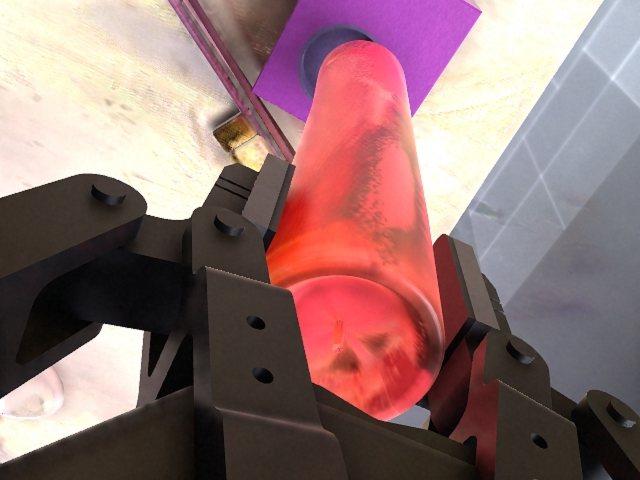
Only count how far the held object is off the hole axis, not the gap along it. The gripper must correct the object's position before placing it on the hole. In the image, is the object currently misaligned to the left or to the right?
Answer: To the right

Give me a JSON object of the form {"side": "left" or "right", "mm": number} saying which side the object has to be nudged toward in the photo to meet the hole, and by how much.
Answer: {"side": "left", "mm": 9.0}

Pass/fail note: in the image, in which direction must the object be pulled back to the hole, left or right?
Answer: Left

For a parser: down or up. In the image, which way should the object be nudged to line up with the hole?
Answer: down

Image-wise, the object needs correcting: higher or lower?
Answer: Lower
